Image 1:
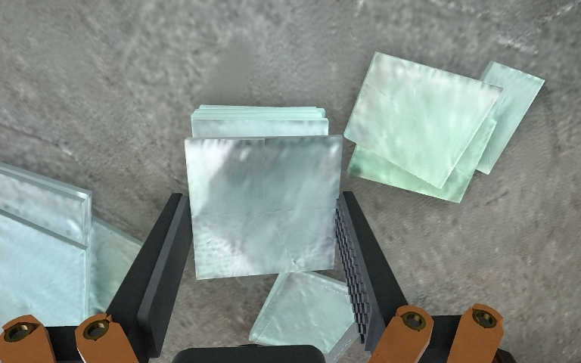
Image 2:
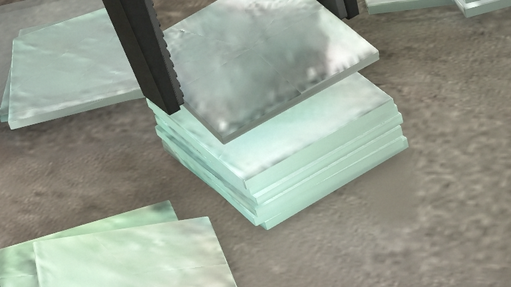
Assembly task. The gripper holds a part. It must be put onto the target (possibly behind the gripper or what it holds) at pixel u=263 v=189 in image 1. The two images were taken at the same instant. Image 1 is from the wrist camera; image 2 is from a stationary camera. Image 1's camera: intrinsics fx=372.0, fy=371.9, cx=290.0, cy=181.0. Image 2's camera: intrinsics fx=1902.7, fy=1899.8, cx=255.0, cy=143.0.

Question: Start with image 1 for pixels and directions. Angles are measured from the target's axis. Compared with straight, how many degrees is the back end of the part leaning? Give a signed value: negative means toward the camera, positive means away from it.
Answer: -5°
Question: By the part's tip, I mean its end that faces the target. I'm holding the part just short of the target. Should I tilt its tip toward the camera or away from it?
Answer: Toward the camera.
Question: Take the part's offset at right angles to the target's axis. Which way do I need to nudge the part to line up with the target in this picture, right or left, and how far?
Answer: Left, 1 mm
